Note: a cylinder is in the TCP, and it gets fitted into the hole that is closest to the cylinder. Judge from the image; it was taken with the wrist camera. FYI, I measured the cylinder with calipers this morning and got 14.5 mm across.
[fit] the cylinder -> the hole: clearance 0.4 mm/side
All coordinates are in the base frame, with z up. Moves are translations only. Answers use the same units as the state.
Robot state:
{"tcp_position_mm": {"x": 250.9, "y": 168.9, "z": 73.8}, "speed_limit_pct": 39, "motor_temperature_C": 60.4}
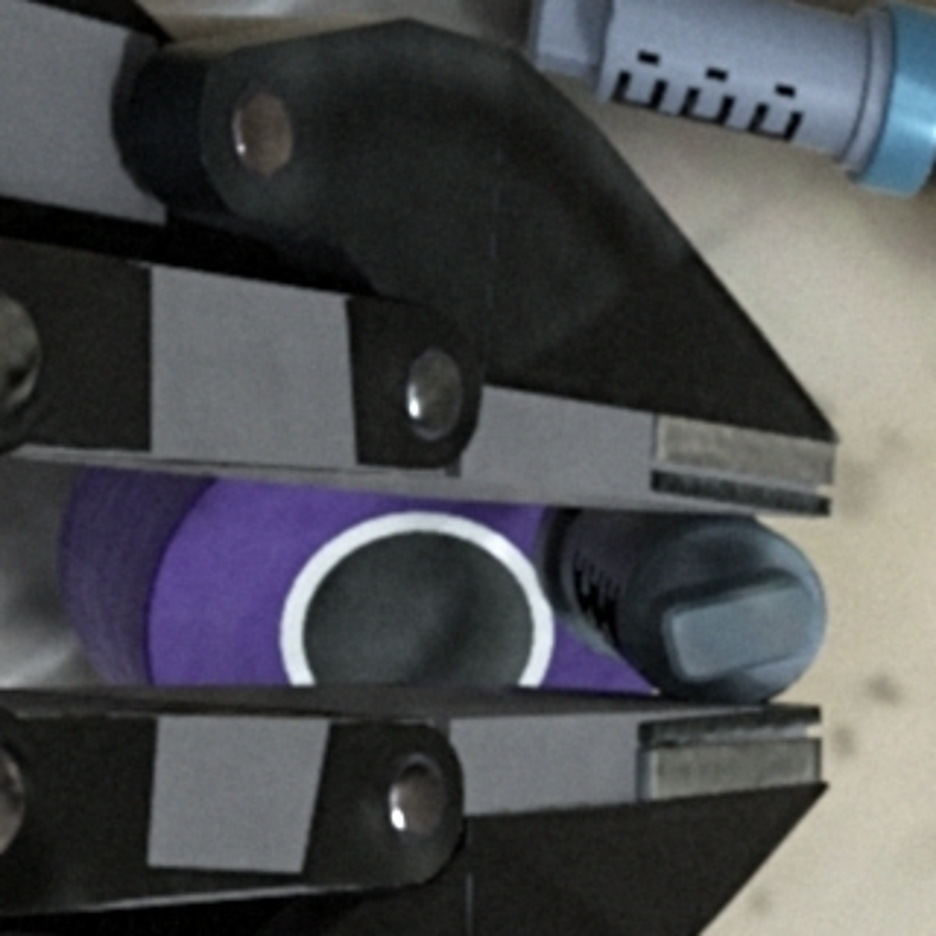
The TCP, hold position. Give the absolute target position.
{"x": 250.9, "y": 168.9, "z": 73.8}

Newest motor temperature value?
60.4 C
